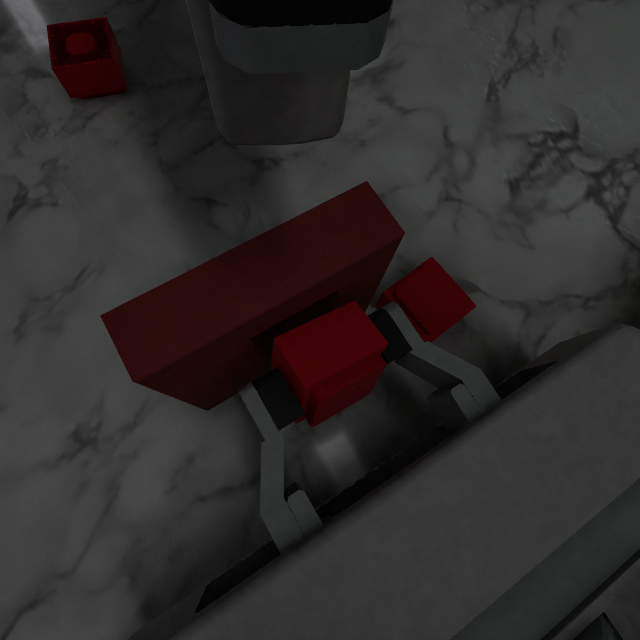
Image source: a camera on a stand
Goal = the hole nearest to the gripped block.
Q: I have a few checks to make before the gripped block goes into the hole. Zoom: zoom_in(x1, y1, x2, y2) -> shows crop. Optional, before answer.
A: zoom_in(210, 260, 380, 430)
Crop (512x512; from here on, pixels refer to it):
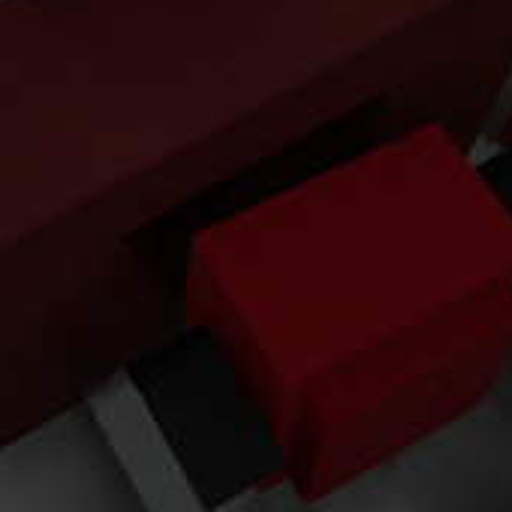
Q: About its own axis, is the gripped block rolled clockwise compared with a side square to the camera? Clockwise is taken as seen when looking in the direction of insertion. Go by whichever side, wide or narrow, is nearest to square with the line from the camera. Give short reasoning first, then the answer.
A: Across its leading end, its midline runs from [184, 305] to [410, 194]
Square to the camera, that would run from [191, 324] to [412, 171]
So it's rolled about 22° clockwise
Answer: Yes
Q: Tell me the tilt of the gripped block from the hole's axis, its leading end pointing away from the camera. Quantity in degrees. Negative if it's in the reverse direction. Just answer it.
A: 11
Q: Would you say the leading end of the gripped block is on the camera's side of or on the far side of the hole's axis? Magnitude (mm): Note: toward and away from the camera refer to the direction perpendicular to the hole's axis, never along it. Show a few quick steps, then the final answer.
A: Leading end at [302, 247], hole at [259, 202]
Gap along the axis ≈ 7.0 mm
Pushed straight in, it lands at [271, 198]
Its miss has a component of 2.7 px away from the camera
Scale that way ≈ 2.03 px/mm
Offset = 2.7 / 2.03 = 1.3 mm
Answer: Far side, 1.3 mm
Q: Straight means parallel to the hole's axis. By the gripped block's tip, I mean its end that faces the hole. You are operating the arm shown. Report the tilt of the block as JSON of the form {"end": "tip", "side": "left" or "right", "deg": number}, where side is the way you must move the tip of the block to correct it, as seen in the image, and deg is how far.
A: {"end": "tip", "side": "right", "deg": 3}
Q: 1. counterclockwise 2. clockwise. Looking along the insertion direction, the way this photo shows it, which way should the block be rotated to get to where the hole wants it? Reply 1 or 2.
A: 1
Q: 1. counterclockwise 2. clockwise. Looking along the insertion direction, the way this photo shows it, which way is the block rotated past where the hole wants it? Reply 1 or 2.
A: 2
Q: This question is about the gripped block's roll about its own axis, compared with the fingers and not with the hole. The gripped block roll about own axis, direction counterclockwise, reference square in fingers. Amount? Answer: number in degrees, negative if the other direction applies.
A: -10
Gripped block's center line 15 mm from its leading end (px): [372, 348]
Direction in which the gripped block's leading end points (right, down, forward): [-0.54, -0.74, 0.40]
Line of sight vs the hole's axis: 76 degrees
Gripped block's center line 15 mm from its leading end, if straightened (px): [369, 356]
